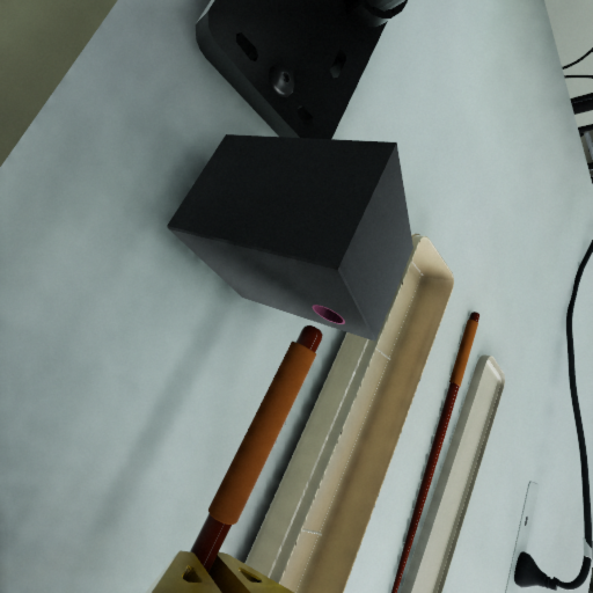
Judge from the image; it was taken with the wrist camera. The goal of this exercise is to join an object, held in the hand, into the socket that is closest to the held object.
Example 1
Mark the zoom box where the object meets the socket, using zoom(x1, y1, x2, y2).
zoom(210, 240, 390, 420)
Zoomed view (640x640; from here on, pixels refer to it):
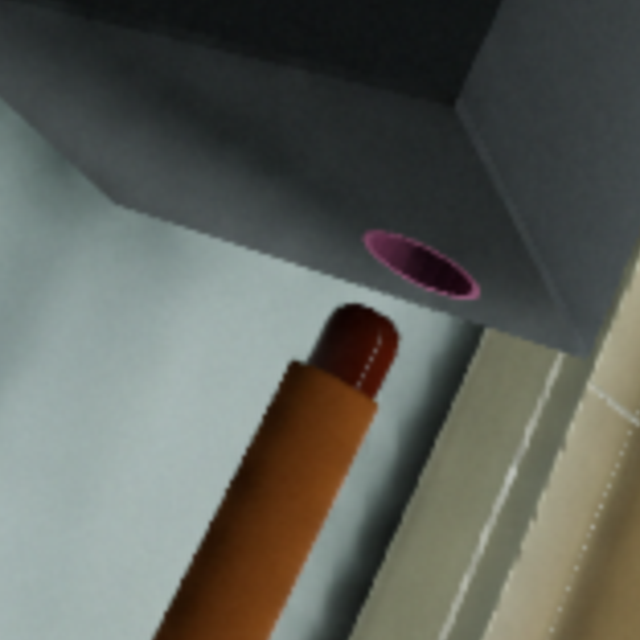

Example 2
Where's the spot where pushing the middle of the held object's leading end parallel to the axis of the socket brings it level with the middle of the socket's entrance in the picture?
(402, 248)

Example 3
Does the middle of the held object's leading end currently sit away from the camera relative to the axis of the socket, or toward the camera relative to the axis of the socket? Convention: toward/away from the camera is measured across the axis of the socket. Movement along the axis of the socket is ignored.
toward

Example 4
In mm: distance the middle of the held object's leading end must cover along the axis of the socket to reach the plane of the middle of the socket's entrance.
7 mm

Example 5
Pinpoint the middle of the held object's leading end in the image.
(373, 312)

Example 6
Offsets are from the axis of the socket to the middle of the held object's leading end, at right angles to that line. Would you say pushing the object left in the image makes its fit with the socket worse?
Yes

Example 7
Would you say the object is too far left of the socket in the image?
Yes

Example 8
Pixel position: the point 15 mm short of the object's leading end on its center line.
(299, 461)

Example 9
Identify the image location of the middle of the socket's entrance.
(421, 266)

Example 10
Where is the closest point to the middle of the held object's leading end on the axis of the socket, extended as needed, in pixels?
(392, 328)
